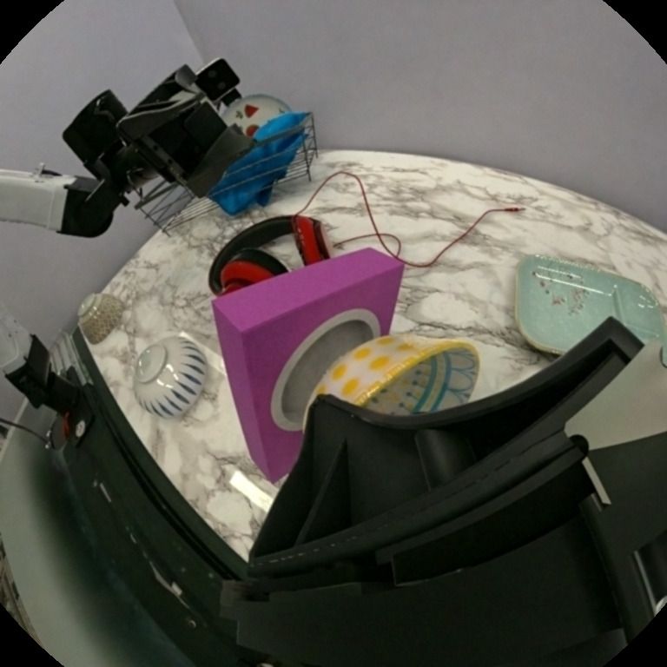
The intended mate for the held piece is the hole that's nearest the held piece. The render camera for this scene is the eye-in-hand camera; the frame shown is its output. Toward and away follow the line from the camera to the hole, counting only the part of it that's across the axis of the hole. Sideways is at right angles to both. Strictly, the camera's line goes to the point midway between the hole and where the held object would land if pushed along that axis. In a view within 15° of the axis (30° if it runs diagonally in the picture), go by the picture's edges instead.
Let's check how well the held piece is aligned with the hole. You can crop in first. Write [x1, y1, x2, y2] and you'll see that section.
[250, 270, 430, 450]
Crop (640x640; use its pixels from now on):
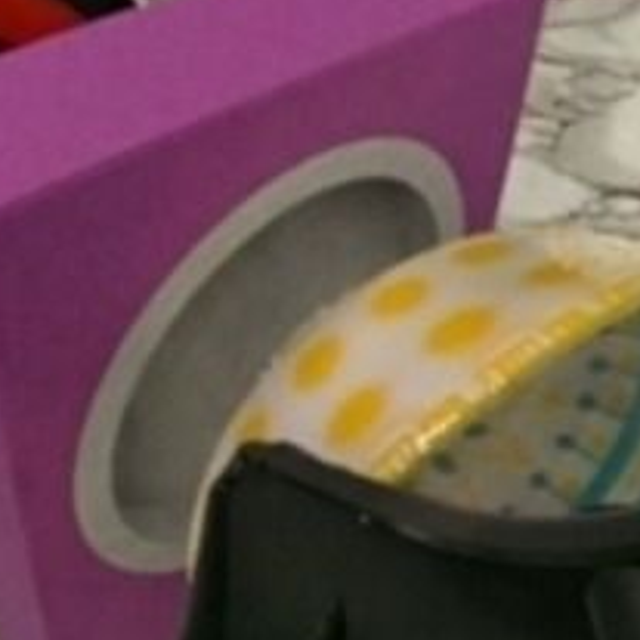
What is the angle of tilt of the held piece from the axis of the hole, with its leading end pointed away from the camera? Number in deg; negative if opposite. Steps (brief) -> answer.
If it were straight, the held piece would be seen about 66° from end-on
It's seen about 55° from end-on
Its rear end leans 66 - 55 = 11° towards the camera, so its leading end points away from the camera
So: 11
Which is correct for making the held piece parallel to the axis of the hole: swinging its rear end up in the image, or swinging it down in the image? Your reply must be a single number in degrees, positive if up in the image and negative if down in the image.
8
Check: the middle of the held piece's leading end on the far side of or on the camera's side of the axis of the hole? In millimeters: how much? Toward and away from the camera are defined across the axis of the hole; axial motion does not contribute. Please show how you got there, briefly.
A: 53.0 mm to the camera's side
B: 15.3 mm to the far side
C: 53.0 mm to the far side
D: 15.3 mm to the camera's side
Leading end at [366, 387], hole at [290, 373]
Gap along the axis ≈ 6.0 mm
Pushed straight in, it lands at [343, 369]
Its miss has a component of 38.2 px away from the camera
Scale that way ≈ 2.49 px/mm
Offset = 38.2 / 2.49 = 15.3 mm
So: B
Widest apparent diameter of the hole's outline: 445 px
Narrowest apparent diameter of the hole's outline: 213 px
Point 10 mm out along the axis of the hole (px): [331, 406]
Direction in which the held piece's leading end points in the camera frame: [-0.51, -0.52, 0.69]
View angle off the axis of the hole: 62°
